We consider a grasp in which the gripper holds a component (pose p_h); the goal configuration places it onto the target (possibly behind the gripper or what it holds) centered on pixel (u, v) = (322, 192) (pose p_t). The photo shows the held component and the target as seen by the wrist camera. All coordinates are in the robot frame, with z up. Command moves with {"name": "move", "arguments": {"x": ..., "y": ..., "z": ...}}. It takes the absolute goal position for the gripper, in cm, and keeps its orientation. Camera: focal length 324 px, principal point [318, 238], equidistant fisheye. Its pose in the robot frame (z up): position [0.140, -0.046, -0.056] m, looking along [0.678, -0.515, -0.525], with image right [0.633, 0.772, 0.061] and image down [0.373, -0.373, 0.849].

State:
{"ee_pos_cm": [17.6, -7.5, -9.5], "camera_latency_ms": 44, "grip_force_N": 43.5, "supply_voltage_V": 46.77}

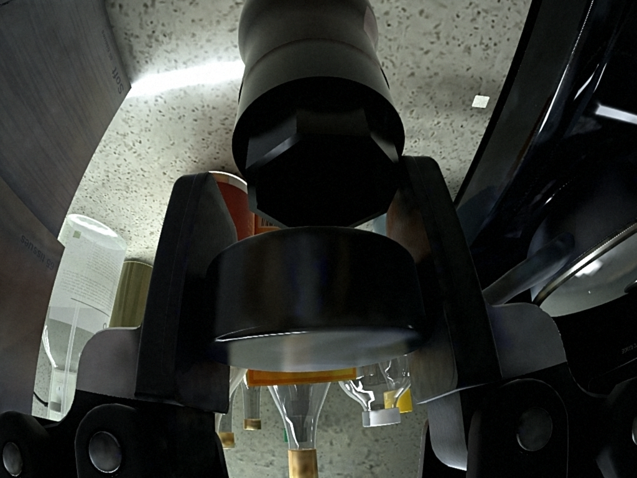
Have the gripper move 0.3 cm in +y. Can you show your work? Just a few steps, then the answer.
Now at [17.6, -7.5, -9.5]
Move by [0.0, 0.3, 0.0]
x: 17.6 + 0.0 = 17.6
y: -7.5 + 0.3 = -7.2
z: -9.5 + 0.0 = -9.5
Answer: {"name": "move", "arguments": {"x": 17.6, "y": -7.2, "z": -9.5}}
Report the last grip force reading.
43.5 N
